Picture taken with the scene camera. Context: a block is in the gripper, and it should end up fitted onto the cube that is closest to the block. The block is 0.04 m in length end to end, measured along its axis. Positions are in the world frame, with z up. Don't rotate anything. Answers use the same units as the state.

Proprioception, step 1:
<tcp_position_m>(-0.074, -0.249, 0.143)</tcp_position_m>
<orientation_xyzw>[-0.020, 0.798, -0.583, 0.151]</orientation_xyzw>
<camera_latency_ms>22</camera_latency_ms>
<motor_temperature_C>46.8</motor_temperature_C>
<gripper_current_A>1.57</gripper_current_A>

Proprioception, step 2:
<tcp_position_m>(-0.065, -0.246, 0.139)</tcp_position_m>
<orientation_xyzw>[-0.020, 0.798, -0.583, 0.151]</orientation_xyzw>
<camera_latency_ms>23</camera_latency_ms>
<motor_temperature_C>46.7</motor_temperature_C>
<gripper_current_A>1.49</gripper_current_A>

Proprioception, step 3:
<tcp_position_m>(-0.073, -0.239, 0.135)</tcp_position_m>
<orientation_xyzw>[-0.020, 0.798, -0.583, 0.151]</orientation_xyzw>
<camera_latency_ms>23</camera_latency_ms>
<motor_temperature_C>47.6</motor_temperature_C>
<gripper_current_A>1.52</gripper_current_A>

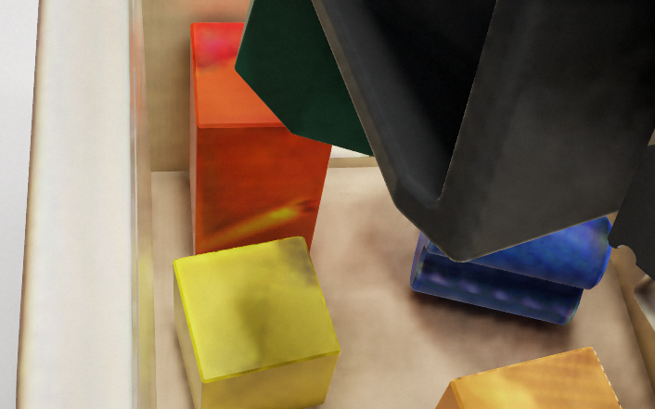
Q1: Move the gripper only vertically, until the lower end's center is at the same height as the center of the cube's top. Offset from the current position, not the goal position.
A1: (0.000, 0.000, -0.059)

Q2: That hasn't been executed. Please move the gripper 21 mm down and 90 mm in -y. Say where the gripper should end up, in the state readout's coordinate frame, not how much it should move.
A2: (-0.073, -0.329, 0.114)
